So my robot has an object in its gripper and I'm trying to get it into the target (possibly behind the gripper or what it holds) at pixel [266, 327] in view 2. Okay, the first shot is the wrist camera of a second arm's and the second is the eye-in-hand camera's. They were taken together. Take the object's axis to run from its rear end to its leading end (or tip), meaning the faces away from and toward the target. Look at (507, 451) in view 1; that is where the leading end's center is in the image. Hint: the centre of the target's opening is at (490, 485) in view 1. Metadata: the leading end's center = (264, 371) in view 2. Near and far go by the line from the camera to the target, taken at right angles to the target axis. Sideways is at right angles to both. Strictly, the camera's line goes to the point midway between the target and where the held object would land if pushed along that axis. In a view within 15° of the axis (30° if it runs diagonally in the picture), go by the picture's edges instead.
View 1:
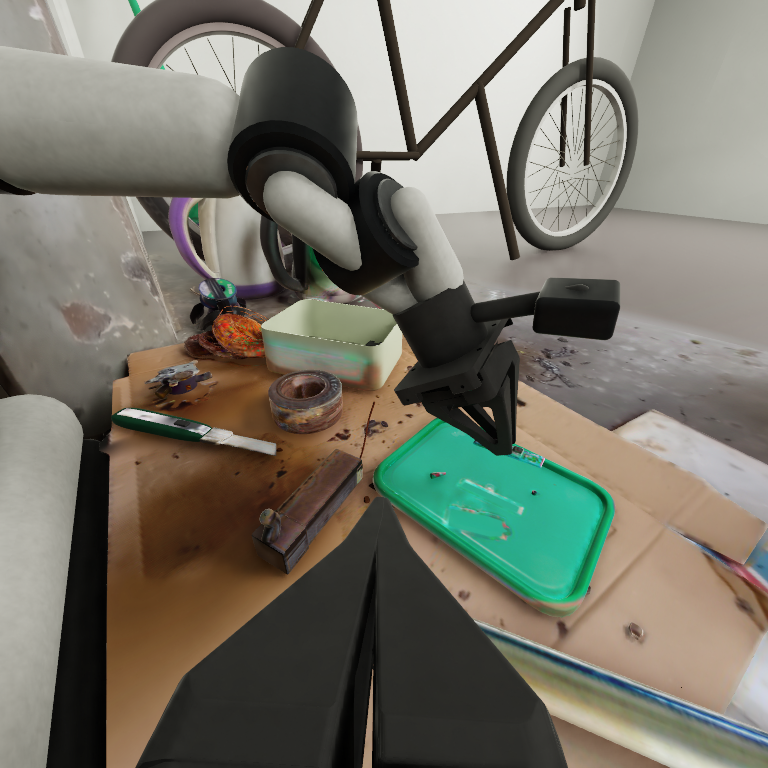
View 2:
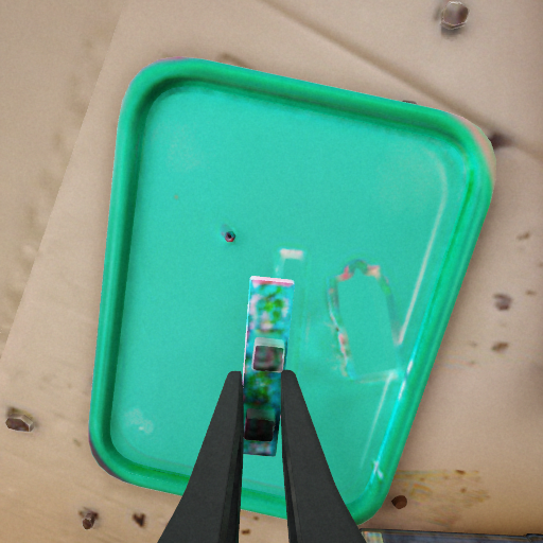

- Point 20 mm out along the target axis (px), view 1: (494, 470)
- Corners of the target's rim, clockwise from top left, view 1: (372, 476), (446, 413), (612, 494), (566, 611)
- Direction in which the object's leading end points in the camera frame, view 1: [0.09, 0.82, 0.56]
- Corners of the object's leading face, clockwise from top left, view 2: (250, 275), (295, 279), (275, 451), (237, 449)
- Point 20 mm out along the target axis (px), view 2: (263, 348)
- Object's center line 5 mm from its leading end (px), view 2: (264, 382)
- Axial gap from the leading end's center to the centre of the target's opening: 48.3 mm
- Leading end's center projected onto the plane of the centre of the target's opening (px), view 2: (273, 313)
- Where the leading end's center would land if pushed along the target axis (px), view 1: (496, 489)
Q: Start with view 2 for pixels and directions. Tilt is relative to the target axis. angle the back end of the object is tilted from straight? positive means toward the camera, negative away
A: -4°
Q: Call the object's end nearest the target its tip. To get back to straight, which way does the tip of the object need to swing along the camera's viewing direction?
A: Away from the camera
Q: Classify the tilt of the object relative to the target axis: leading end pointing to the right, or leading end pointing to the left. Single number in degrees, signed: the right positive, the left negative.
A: -5
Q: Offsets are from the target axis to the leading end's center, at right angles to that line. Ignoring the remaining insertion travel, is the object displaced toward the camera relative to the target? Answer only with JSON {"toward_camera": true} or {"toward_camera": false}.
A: {"toward_camera": true}
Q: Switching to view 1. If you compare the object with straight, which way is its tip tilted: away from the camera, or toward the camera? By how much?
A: Away from the camera, 4 degrees
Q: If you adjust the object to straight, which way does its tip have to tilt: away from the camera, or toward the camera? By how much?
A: Toward the camera, 4 degrees
